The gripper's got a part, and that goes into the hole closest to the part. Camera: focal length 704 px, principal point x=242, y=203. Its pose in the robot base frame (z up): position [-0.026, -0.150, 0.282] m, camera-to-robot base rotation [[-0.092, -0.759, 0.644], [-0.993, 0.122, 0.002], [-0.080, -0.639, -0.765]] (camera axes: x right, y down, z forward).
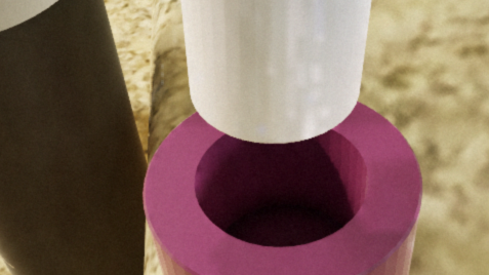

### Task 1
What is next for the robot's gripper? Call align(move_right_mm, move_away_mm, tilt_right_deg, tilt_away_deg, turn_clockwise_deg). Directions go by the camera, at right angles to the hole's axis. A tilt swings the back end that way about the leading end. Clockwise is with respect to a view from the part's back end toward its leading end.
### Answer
align(0.2, -0.6, -3, -3, 0)
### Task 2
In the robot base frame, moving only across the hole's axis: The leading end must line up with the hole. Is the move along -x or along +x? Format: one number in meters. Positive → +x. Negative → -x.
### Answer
-0.0006
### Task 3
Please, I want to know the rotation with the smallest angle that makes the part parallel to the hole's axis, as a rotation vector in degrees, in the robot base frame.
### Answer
[-3, -2, 0]
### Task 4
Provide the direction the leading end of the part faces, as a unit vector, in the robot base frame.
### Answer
[-0.04, 0.05, -1.00]
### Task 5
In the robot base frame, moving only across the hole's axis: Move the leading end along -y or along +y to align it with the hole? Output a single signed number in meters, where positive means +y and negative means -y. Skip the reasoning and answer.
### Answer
-0.0002
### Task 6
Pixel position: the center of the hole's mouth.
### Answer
x=280, y=177
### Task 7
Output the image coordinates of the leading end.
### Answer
x=274, y=90
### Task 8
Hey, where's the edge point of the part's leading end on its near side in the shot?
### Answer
x=277, y=148
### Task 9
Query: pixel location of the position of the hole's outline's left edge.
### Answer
x=193, y=182
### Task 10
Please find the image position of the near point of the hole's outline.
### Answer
x=284, y=247
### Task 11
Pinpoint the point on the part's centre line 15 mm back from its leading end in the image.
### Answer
x=274, y=28
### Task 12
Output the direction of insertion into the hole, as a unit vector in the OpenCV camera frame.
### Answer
[0.08, 0.64, 0.77]
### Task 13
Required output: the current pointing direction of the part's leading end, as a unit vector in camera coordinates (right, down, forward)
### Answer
[0.03, 0.67, 0.74]
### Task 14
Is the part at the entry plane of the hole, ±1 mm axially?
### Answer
No
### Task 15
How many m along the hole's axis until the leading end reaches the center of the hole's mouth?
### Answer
0.0260 m
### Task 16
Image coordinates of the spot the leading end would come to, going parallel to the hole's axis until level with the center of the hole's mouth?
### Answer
x=279, y=175
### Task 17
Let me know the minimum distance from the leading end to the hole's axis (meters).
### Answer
0.0006 m
